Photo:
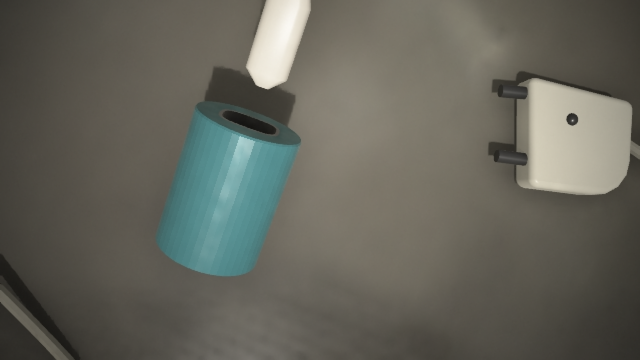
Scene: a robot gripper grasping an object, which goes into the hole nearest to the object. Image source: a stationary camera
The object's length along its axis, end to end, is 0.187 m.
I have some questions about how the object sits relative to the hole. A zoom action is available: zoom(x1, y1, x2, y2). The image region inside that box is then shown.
zoom(170, 0, 400, 230)
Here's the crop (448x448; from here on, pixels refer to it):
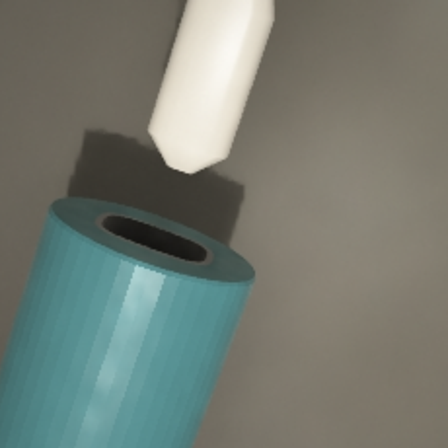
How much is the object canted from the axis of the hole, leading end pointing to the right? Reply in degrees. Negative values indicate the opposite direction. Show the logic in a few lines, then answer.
Leading end at [180, 167]
20 mm back along its center line: [223, 32]
If it were straight, that would be at [226, 33]
The difference has a component of 2.3 px to the left
At about 7.27 px/mm, that's 2.3 / 7.27 = 0.3 mm
Its tail end leans asin(0.3 / 20) = 1° that way, so its leading end points to the right
Answer: 1
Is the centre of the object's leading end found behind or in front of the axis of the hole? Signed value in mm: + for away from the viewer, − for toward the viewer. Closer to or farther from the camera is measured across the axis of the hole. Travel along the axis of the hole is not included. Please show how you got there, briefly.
Leading end at [180, 167], hole at [155, 238]
Gap along the axis ≈ 9.9 mm
Pushed straight in, it lands at [158, 230]
Its miss has a component of 8.0 px away from the viewer
Scale that way ≈ 1.55 px/mm
Offset = 8.0 / 1.55 = 5.2 mm
Answer: 5.2
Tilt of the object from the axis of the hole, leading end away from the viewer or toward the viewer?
away
